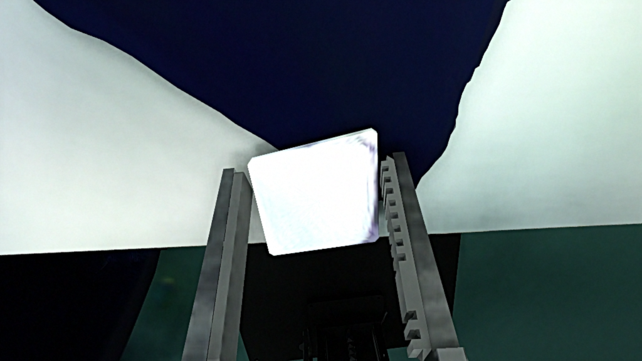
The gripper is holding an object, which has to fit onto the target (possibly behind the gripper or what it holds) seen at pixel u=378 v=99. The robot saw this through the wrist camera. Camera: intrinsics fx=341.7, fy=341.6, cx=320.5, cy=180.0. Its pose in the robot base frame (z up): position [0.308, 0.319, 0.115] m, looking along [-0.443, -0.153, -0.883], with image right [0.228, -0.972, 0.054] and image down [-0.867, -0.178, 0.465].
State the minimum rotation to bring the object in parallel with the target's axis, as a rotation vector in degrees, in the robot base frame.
[3, -1, 0]
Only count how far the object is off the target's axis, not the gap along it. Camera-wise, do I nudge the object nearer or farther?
nearer
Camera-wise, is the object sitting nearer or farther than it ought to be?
farther
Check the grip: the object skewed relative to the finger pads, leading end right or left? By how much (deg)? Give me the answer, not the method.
1° left
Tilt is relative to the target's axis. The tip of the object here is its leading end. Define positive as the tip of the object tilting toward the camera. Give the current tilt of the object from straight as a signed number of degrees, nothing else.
-3
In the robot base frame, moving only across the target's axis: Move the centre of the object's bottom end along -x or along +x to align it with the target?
+x
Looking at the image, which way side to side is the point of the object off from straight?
Right
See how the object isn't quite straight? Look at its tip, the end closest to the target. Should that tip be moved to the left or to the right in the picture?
Left
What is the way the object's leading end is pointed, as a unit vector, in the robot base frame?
[-0.01, -0.06, -1.00]
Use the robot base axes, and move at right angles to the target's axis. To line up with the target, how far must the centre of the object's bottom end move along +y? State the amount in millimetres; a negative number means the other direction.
-11.3
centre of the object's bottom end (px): (318, 194)
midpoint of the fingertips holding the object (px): (314, 174)
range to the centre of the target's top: 11.1 cm
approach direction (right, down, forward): [-0.05, -0.47, 0.88]
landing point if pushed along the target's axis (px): (318, 189)
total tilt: 4°
